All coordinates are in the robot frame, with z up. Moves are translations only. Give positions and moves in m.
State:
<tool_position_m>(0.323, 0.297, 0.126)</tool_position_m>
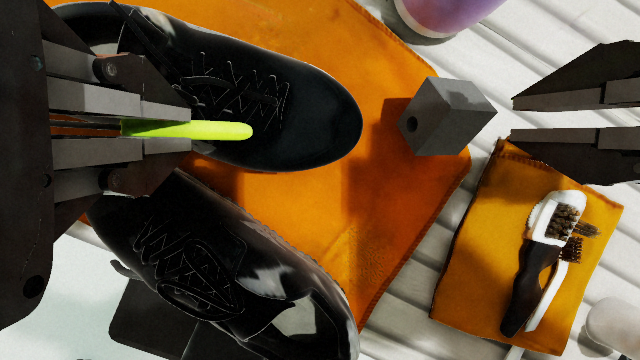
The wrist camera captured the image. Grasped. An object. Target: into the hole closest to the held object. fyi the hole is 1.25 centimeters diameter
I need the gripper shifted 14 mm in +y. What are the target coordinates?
(0.323, 0.311, 0.126)
